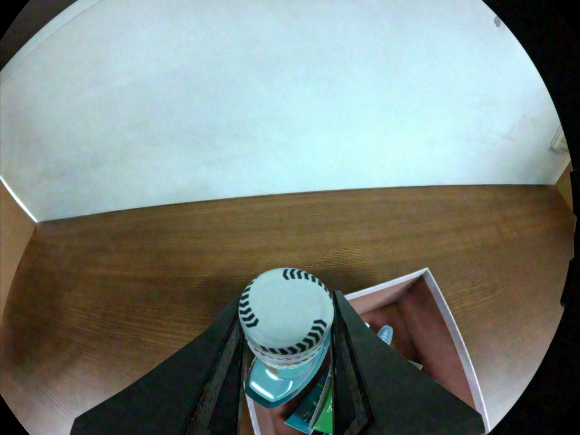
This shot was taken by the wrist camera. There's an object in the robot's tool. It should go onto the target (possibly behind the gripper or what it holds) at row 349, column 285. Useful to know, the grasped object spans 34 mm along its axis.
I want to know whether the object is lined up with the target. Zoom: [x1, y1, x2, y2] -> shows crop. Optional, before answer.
[220, 250, 370, 400]
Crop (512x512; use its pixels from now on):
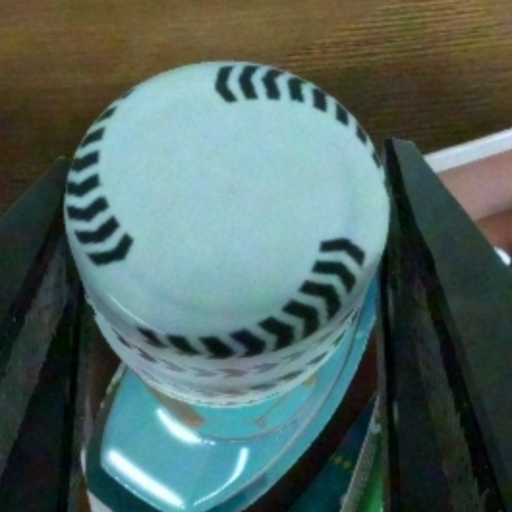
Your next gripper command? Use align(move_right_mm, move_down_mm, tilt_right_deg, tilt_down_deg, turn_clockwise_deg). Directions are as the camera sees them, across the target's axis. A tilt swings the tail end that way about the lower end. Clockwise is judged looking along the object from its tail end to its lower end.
align(-0.1, 6.4, -4, 6, 0)
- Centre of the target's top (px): (225, 340)
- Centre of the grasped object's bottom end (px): (223, 288)
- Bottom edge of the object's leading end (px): (222, 408)
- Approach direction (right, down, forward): [0.04, 0.62, 0.78]
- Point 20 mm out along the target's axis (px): (214, 322)
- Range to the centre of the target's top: 11.3 cm
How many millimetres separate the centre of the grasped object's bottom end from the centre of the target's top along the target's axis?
Hard to tell when looking along the axis: roughly 4 to 16 mm. A look from the side would help.
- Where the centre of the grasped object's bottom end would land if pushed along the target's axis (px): (225, 296)
